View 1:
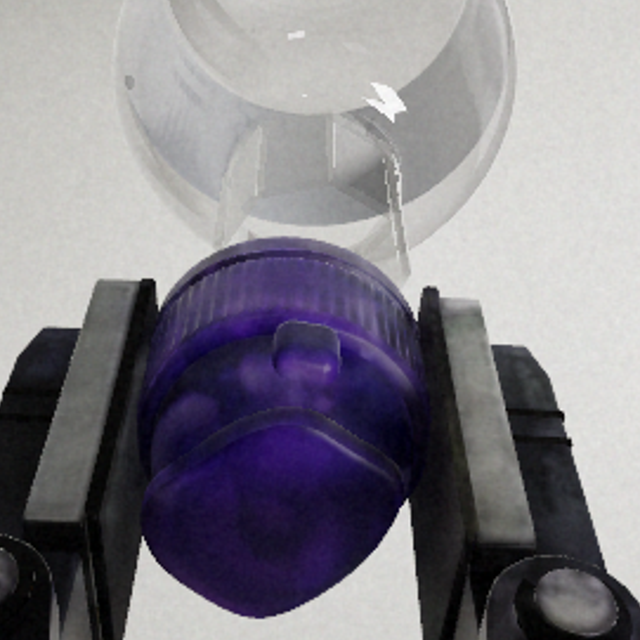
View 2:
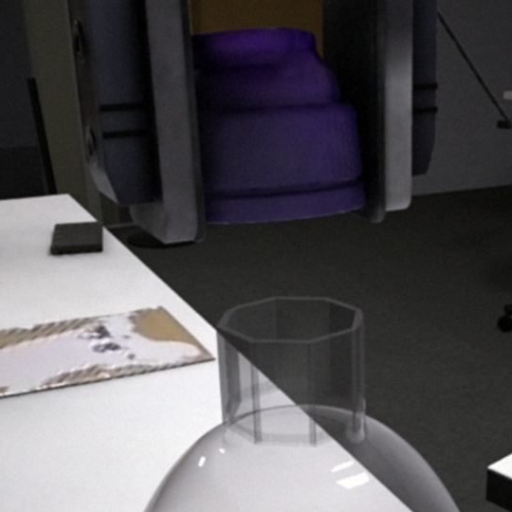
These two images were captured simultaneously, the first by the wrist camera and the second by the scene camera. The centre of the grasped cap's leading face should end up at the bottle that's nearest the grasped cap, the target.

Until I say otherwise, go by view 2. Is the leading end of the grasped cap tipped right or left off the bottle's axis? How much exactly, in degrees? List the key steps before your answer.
Leading end at (270, 211)
20 mm back along its center line: (259, 88)
If it were straight, that would be at (265, 89)
The difference has a component of 6.5 px left
At about 6.19 px/mm, that's 6.5 / 6.19 = 1.1 mm
Its rear end leans asin(1.1 / 20) = 3° that way, so its leading end points right
=> right, 3°
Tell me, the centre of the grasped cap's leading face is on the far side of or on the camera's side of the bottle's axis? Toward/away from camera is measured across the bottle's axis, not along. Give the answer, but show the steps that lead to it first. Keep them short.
View 2: leading end at (270, 211), bottle at (291, 317)
View 1: leading end at (285, 358), bottle at (312, 263)
Let g be the gap along the axis, d the offset away from view 2's camera, and s the offset to the right in view 2
s ≈ -2.8 mm
In view 2 it looks 17.9 mm out along the axis: 0.95 g + 0.32 d = 17.9
In view 1 it looks 11.3 mm out along the axis: 0.57 g - 0.75 d + 0.33 s = 11.3
Solving: g = 19.4 mm, d = -1.6 mm
=> camera's side
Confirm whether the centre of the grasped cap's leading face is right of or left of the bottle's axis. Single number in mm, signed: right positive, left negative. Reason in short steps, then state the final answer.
Leading end at (270, 211), bottle at (291, 317)
Gap along the axis ≈ 19.5 mm
Pushed straight on, it lands at (275, 320)
Its miss has a component of 15.8 px left
Scale that way ≈ 5.66 px/mm
Offset = 15.8 / 5.66 = 2.8 mm
=> -2.8
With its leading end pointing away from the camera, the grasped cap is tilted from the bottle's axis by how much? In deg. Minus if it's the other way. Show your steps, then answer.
If it were straight, the grasped cap would be seen about 77° from end-on
It's seen about 84° from end-on
Its rear end leans 84 - 77 = 7° away from the camera, so its leading end points towards the camera
=> -7
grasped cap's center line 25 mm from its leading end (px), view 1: (279, 501)
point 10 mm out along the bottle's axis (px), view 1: (312, 308)
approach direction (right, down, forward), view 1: [0.02, -0.59, 0.81]
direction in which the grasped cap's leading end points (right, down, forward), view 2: [0.07, 0.96, 0.26]
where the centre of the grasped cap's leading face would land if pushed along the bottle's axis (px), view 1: (289, 264)
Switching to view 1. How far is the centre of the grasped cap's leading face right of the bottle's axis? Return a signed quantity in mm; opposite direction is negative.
-3.1
